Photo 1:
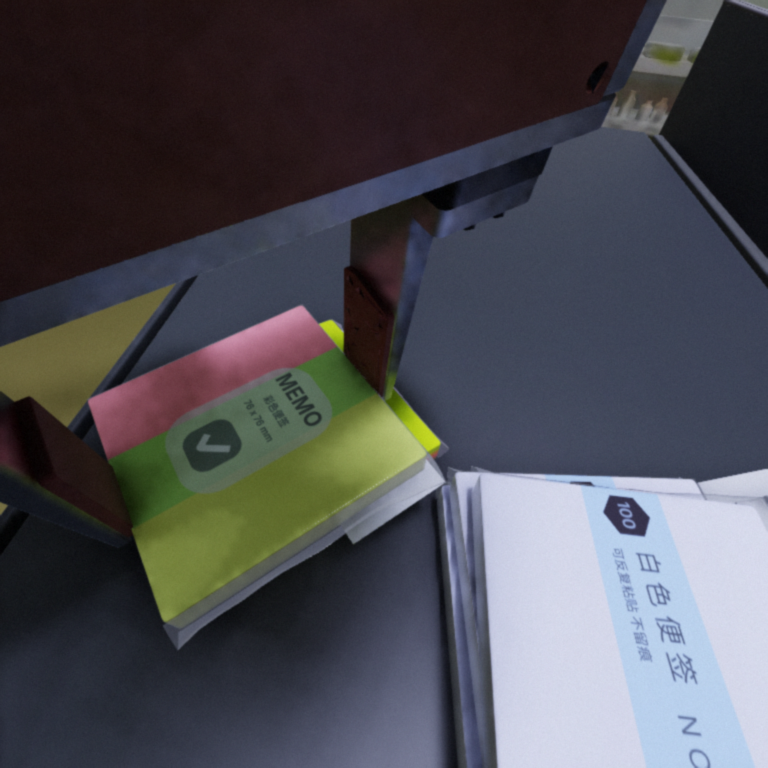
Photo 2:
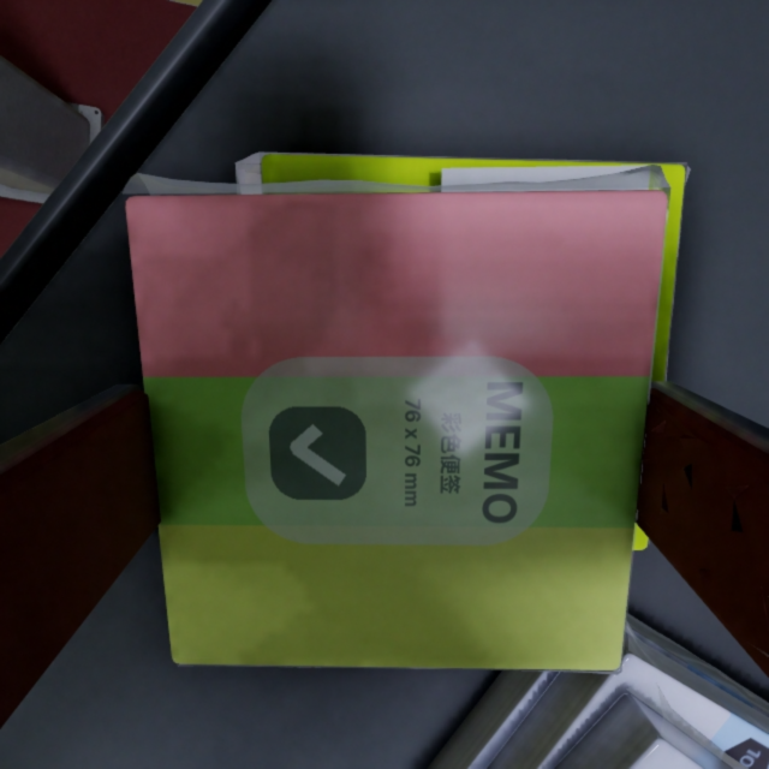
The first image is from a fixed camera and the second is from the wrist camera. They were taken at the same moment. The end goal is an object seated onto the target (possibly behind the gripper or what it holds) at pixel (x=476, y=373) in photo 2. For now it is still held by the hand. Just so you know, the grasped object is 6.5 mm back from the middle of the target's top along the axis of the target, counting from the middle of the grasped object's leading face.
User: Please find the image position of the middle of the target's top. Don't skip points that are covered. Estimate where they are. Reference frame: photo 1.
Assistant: (291, 413)

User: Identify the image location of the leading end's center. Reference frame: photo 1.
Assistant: (260, 442)

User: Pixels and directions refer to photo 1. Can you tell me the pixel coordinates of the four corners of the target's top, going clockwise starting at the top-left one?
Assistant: (144, 384), (332, 317), (445, 442), (226, 567)

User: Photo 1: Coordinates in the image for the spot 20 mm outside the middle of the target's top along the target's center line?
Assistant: (287, 375)

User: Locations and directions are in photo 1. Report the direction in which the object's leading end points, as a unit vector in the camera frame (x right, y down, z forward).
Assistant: [0.01, 0.61, 0.79]

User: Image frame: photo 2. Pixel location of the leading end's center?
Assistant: (397, 438)

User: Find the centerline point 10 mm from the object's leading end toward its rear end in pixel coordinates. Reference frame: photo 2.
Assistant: (397, 457)

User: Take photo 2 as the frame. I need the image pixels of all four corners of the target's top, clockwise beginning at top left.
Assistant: (254, 148), (693, 159), (652, 552), (274, 572)

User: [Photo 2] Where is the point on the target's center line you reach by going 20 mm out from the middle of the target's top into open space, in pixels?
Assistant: (514, 393)

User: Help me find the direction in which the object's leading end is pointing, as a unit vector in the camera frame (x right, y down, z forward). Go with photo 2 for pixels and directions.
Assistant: [0.03, -0.18, 0.98]

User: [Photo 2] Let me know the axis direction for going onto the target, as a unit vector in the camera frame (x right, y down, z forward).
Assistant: [-0.09, -0.17, 0.98]

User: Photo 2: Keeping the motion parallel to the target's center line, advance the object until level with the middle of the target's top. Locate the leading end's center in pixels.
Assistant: (393, 429)

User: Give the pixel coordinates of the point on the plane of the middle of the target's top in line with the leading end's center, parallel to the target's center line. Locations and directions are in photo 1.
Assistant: (262, 453)

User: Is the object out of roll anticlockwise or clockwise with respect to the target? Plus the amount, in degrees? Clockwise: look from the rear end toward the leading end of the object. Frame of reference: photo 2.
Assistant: 0°

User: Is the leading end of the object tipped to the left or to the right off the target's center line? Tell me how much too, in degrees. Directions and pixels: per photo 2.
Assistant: Right, 7°

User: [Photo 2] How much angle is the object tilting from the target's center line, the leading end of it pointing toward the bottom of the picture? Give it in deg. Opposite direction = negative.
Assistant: -1

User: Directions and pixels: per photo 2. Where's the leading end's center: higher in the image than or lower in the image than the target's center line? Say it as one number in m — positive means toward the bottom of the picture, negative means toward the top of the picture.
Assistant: +0.0105

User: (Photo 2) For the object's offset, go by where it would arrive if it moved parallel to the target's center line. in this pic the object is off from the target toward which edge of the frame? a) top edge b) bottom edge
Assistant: b

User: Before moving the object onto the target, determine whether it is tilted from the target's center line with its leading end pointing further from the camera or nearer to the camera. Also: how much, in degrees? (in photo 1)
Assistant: Further, 3°

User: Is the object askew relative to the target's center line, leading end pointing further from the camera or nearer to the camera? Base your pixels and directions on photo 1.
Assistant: Further
